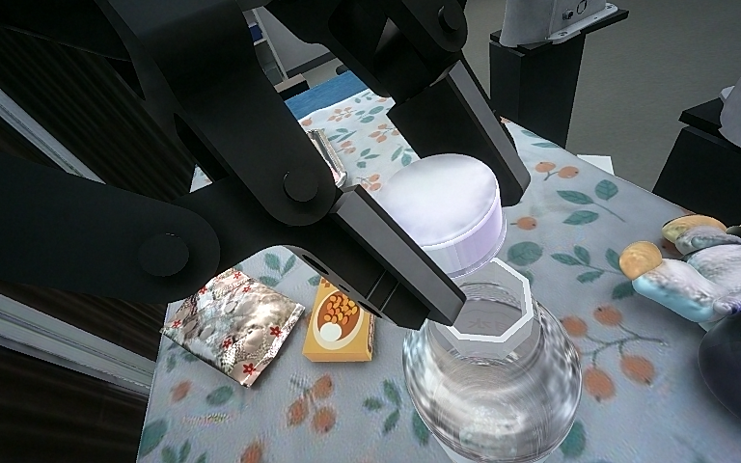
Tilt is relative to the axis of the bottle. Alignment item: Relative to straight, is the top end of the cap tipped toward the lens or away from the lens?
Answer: The top end is tipped 3° toward the lens.

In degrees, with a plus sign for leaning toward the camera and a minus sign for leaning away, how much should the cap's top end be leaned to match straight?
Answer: -3°

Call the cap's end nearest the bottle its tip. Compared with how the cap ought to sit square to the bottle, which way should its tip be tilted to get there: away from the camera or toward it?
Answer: Toward it

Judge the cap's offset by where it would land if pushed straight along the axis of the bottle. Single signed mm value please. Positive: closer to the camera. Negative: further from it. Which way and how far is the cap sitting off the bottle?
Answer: -13

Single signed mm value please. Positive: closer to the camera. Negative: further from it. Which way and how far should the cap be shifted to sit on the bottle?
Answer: 13

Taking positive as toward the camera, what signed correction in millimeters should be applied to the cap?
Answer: +13 mm

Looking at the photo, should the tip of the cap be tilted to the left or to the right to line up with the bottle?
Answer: To the left.

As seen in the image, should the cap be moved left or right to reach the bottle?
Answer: Right
